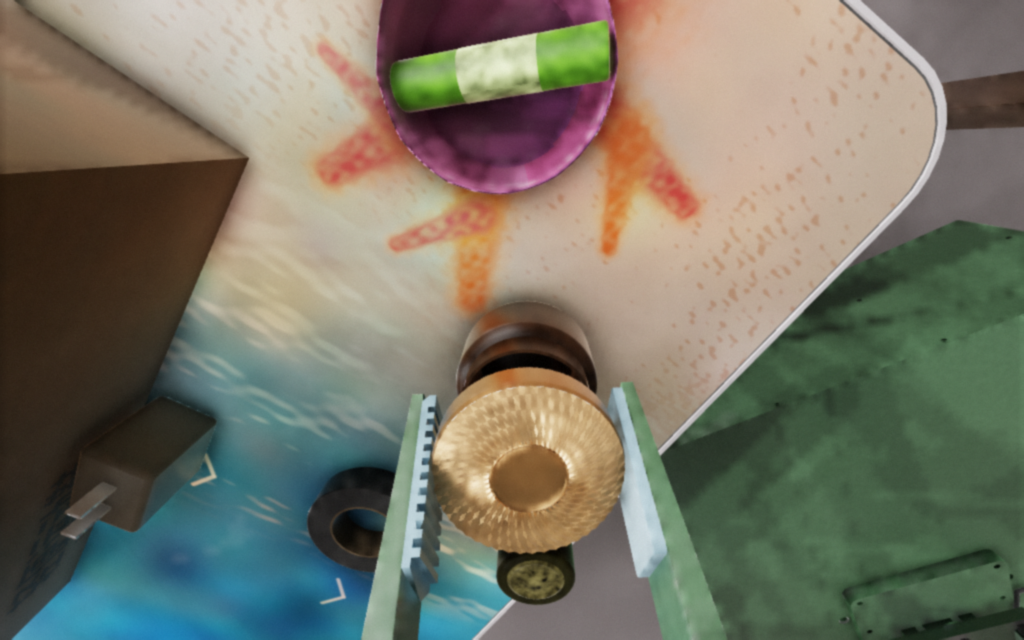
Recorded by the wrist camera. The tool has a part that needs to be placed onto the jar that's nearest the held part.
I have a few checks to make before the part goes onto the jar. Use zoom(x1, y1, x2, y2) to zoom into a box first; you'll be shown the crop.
zoom(410, 320, 690, 600)
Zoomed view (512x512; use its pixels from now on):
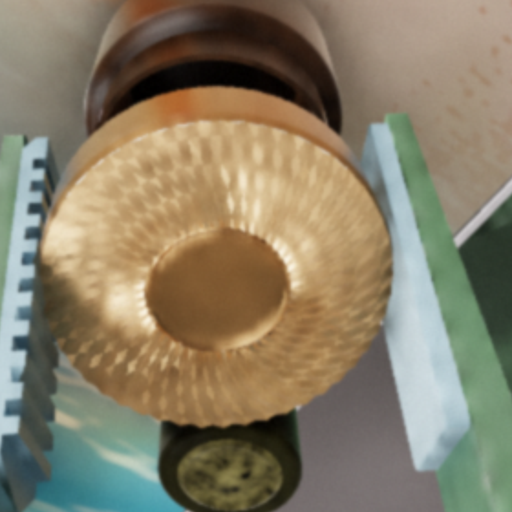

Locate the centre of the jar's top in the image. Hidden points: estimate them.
[212, 161]

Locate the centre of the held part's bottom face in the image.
[212, 238]

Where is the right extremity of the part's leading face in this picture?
[376, 236]

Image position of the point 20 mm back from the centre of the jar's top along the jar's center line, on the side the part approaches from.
[211, 229]

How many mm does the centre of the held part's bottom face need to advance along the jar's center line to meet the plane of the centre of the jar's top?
22 mm

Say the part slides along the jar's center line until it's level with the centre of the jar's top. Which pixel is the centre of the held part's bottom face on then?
[213, 160]

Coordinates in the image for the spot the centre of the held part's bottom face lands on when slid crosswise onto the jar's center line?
[211, 238]

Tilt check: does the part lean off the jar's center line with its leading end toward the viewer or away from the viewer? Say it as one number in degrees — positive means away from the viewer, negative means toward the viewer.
7

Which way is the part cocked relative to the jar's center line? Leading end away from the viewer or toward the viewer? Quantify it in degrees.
7 deg away

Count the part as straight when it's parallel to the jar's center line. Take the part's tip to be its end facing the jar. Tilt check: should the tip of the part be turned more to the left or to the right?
right
